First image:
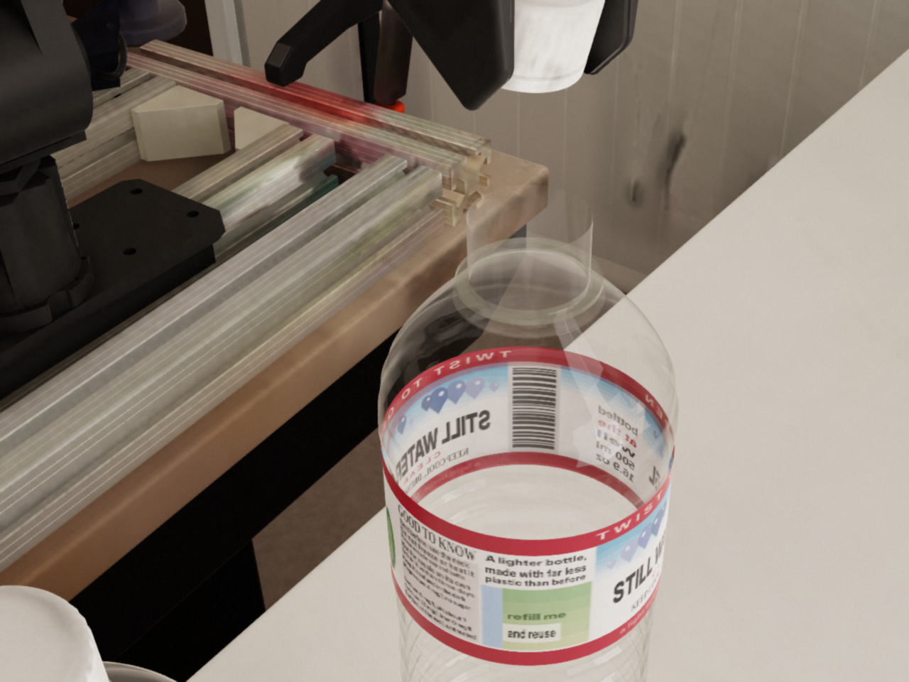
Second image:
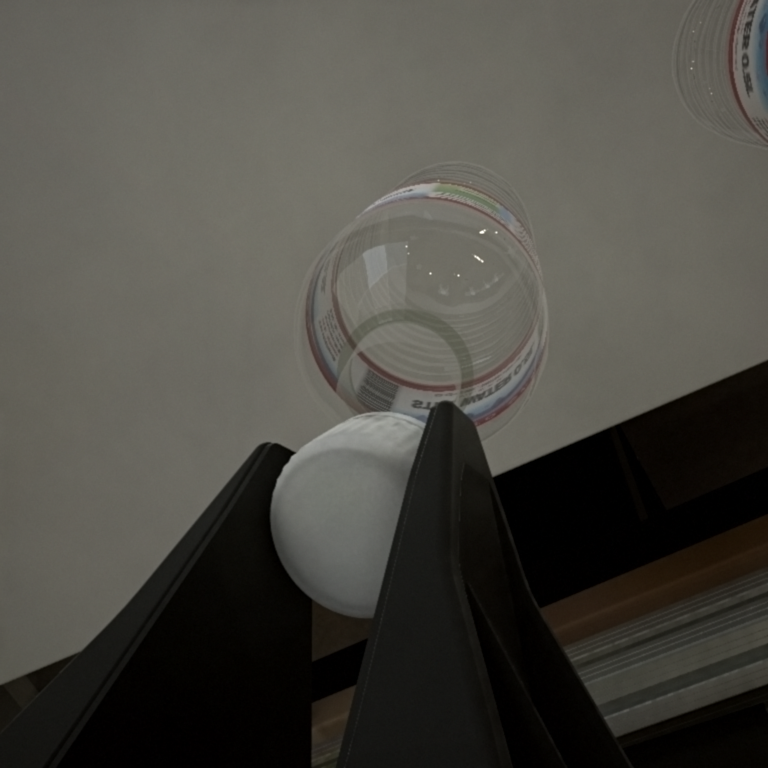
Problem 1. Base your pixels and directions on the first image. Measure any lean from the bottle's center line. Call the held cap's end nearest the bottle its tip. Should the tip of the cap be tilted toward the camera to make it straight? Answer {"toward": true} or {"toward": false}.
{"toward": true}
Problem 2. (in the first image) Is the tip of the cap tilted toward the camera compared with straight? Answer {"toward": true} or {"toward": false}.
{"toward": false}
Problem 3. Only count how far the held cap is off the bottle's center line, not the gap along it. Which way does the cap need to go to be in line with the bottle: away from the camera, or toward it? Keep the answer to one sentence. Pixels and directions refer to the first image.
It needs to go toward the camera.
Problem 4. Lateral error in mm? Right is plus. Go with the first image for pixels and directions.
-4.0 mm
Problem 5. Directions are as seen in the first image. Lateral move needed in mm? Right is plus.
4.0 mm
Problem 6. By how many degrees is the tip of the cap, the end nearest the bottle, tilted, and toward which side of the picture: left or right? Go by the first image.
14.2° to the left
